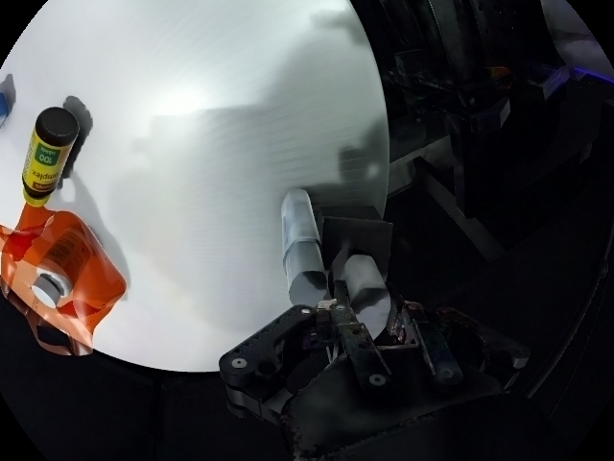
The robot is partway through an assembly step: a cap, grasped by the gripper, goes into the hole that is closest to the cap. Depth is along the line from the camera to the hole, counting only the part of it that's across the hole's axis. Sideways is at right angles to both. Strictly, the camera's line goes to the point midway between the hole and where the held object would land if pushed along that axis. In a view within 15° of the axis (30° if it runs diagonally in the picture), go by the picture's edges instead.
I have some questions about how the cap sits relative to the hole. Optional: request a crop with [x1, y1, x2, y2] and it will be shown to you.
[320, 230, 430, 340]
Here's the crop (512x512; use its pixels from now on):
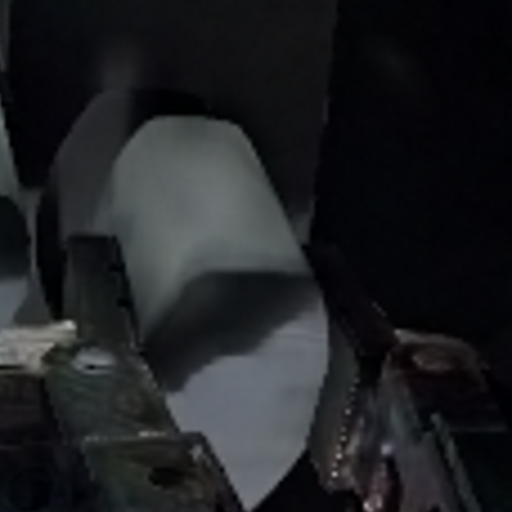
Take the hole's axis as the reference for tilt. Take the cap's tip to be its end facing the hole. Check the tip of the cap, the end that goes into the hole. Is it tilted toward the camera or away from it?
Toward the camera
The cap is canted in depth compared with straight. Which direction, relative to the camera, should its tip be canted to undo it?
Away from the camera
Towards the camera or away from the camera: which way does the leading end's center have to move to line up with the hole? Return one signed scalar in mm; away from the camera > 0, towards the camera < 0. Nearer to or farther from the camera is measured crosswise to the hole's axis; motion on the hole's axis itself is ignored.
0.0
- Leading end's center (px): (172, 241)
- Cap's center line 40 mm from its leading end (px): (214, 386)
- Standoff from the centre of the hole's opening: 13.1 mm
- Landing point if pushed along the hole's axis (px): (161, 218)
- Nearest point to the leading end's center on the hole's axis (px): (146, 252)
